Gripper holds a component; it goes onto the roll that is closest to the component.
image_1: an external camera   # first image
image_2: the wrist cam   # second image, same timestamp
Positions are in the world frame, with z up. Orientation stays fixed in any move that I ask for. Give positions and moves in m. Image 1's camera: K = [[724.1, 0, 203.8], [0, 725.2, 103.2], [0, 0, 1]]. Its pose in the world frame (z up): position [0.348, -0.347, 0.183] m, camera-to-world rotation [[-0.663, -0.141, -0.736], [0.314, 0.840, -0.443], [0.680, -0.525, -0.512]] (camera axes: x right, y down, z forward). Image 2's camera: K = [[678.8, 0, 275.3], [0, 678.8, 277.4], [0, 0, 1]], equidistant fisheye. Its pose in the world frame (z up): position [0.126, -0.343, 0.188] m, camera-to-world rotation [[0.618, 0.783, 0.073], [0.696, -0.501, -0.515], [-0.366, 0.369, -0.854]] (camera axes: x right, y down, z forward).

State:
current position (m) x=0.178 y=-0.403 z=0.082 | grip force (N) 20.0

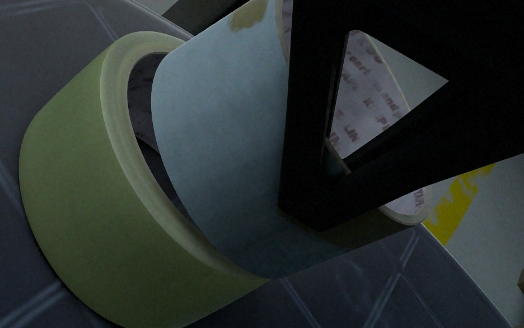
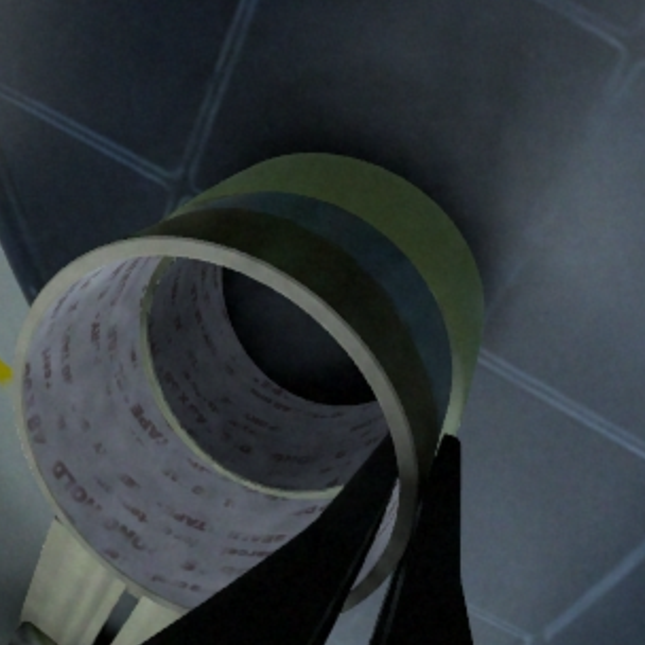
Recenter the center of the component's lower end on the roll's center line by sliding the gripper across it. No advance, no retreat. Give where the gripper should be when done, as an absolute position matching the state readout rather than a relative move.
x=0.181 y=-0.410 z=0.082
